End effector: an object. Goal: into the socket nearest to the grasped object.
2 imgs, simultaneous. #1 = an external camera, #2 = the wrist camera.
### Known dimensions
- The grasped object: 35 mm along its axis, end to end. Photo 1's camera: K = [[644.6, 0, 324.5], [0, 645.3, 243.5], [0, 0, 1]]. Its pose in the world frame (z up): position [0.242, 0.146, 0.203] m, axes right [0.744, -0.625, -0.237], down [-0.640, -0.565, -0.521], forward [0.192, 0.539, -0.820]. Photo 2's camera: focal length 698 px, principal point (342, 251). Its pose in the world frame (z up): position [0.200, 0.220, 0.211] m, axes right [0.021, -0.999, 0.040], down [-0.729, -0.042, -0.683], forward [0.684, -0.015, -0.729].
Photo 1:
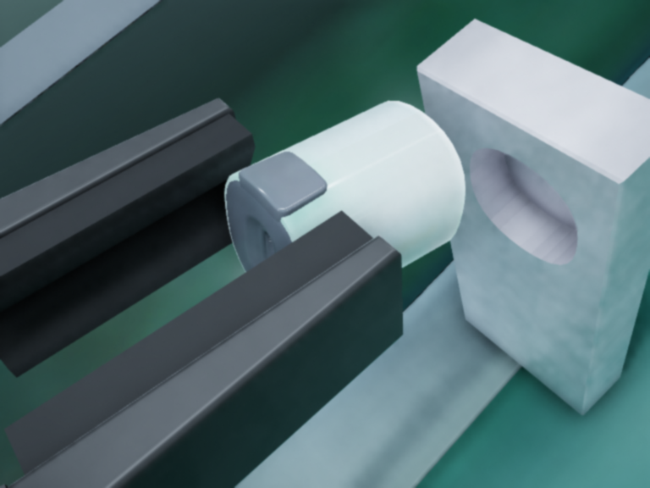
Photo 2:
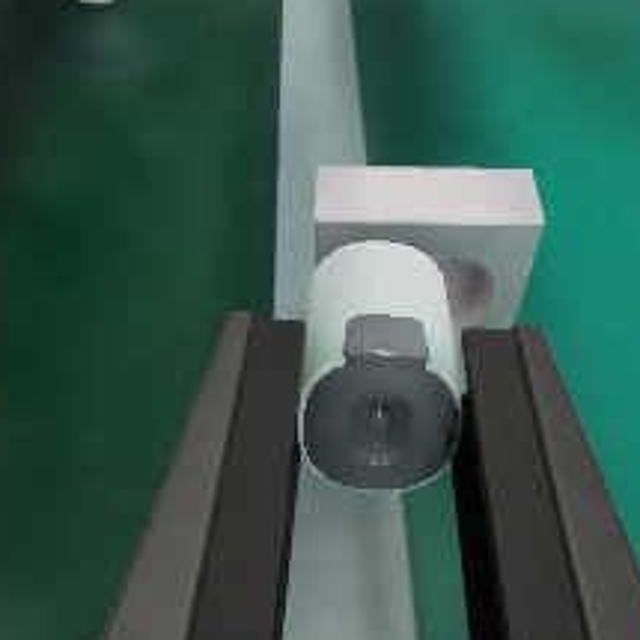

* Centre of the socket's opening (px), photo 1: (520, 208)
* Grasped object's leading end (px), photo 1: (412, 174)
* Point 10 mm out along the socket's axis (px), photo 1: (487, 239)
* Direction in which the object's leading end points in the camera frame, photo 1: [0.79, -0.43, 0.43]
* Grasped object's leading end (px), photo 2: (376, 306)
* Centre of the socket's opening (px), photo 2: (431, 298)
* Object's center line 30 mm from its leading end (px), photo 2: (378, 407)
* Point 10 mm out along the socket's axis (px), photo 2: (434, 333)
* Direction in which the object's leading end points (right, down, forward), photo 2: [0.03, -0.48, 0.88]
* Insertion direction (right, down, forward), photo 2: [0.02, -0.73, 0.68]
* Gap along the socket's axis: 15.0 mm
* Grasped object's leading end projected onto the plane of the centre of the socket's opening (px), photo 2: (375, 252)
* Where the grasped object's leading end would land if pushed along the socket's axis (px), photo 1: (466, 128)

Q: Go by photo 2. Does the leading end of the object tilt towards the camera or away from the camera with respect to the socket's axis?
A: Away

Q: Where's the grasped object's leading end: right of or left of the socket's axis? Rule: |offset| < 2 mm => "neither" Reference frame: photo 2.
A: Left

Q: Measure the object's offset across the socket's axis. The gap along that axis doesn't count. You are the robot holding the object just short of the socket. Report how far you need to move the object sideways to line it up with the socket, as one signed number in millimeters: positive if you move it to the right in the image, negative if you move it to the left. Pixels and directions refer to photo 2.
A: +11.8 mm

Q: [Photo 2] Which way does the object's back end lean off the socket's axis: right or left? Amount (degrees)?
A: Right, 1°

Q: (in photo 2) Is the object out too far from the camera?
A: No

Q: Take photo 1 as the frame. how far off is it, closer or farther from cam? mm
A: closer, 6.6 mm

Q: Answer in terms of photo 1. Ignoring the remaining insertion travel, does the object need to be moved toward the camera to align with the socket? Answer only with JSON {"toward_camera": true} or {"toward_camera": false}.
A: {"toward_camera": false}
